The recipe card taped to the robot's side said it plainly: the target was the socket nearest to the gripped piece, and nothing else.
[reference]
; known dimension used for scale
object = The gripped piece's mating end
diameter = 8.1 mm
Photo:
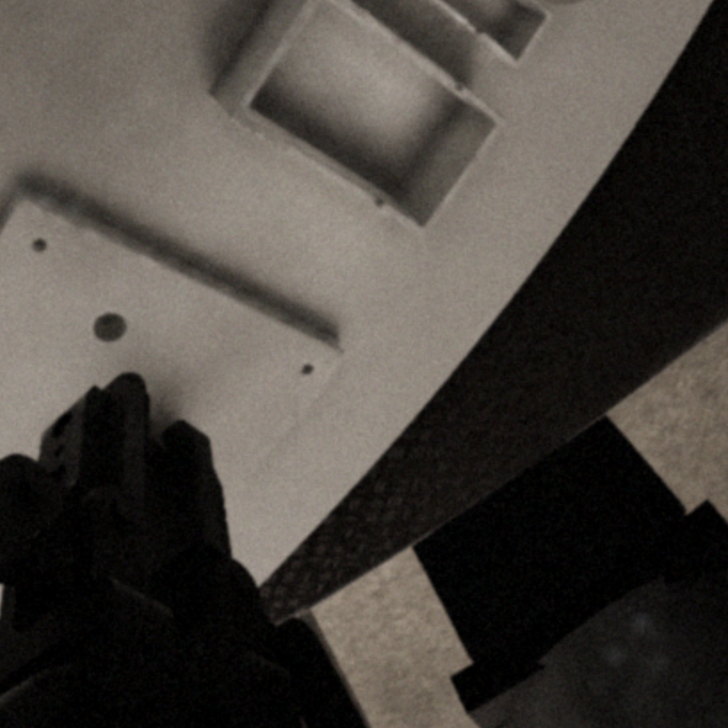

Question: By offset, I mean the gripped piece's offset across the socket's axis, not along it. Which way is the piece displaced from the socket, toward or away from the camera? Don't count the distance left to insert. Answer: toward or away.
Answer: toward
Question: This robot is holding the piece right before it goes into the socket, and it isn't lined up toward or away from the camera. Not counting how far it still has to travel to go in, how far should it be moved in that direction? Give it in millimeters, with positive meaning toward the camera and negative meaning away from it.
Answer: -2 mm
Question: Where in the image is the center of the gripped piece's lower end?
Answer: [128, 385]
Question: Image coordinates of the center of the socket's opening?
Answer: [110, 327]
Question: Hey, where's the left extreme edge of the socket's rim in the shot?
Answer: [94, 331]
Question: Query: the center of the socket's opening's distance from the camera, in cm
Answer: 22.5 cm
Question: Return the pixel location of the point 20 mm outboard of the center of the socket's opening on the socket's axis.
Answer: [120, 370]
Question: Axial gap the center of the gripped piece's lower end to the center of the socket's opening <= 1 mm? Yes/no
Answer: No
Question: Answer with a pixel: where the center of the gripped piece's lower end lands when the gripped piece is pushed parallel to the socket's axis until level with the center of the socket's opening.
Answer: [111, 320]
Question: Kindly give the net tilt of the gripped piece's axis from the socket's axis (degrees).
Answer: 7
